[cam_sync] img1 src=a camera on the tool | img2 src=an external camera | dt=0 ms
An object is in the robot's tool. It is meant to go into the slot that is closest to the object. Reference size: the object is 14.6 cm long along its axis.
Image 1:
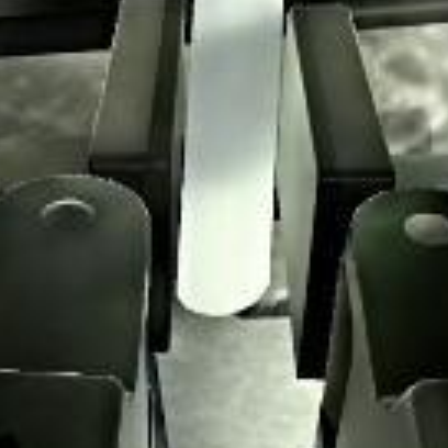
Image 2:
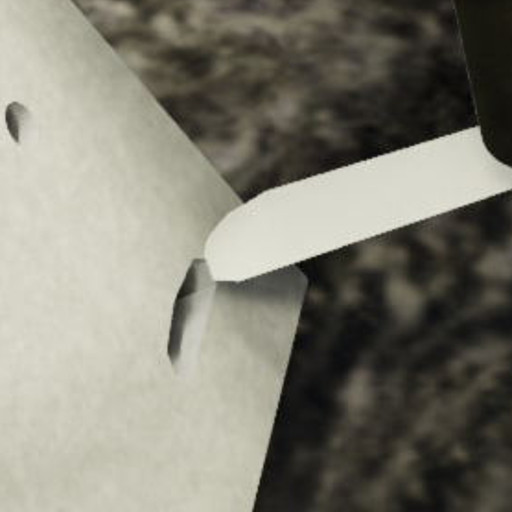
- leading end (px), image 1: (223, 311)
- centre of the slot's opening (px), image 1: (282, 303)
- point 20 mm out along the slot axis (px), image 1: (292, 229)
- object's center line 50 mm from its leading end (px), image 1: (226, 66)
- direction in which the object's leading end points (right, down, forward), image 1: [-0.01, 0.77, 0.63]
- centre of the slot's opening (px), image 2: (189, 314)
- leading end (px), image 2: (209, 249)
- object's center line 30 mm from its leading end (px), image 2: (471, 160)
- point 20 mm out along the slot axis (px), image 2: (357, 248)
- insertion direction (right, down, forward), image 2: [-0.83, 0.31, 0.47]
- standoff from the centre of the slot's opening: 0.04 cm
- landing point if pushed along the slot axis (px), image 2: (205, 251)
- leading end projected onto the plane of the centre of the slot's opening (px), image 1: (223, 312)

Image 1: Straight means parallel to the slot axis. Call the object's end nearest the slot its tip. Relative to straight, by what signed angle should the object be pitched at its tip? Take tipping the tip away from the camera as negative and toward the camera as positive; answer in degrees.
-3°

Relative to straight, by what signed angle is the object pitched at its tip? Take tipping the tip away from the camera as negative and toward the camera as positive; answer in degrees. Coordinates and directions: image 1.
+3°

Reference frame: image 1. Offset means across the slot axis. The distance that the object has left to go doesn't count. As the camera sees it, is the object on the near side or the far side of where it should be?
the near side

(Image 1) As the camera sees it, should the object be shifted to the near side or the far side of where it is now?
the far side
